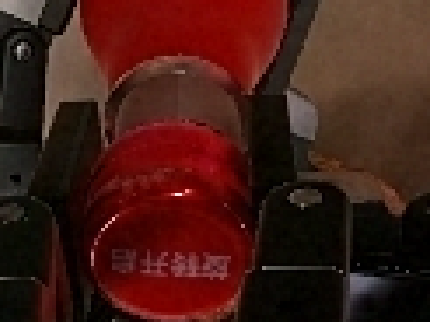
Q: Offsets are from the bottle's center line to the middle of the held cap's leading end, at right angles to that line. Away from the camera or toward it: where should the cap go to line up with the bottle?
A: Away from it

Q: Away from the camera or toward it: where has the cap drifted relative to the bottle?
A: Toward it

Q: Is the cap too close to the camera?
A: Yes.
